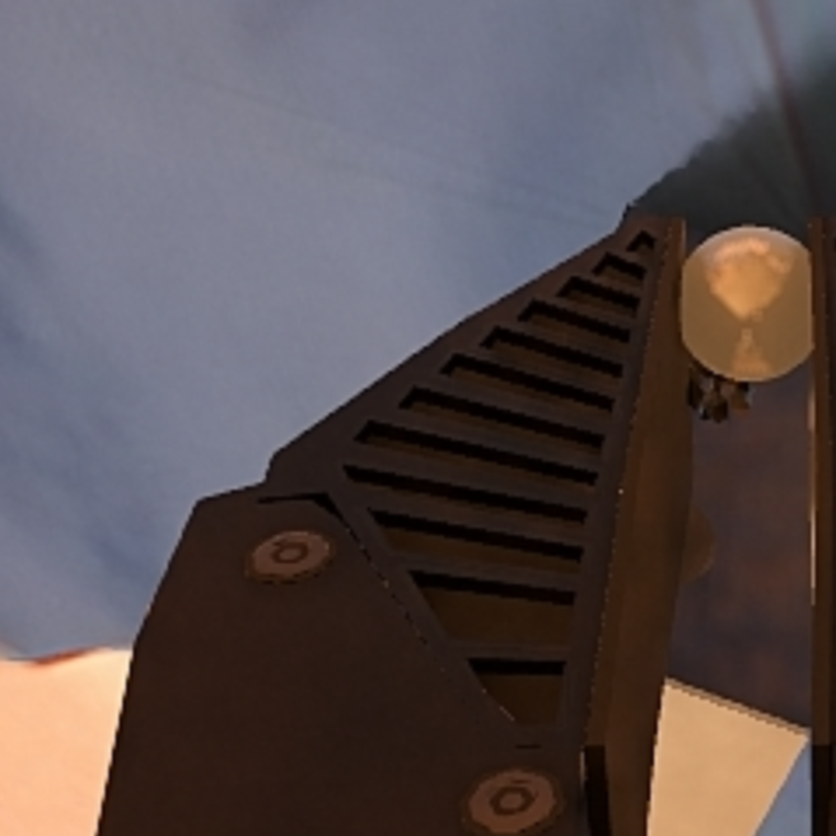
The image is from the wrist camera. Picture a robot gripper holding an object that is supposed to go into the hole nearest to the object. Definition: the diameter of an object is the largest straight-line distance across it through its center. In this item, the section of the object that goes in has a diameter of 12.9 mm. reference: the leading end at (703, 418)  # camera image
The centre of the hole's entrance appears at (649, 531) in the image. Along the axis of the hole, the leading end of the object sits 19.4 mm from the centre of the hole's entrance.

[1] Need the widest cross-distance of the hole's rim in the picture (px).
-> 141 px
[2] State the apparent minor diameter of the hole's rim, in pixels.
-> 98 px
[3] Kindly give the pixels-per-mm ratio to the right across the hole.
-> 10.0
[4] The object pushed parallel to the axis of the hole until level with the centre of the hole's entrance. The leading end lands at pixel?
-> (641, 559)
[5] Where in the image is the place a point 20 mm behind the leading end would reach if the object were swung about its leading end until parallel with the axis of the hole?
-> (775, 253)
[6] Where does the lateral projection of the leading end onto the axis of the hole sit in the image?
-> (710, 391)
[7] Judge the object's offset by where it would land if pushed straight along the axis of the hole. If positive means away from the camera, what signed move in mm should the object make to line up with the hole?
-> +4.0 mm
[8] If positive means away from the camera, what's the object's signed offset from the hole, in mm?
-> -4.0 mm
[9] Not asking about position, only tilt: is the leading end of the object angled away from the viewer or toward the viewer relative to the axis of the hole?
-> away
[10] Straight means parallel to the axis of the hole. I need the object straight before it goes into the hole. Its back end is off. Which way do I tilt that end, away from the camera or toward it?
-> Away from the camera.
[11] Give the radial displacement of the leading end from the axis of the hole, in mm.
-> 4.0 mm
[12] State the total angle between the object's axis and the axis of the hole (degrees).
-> 5 degrees
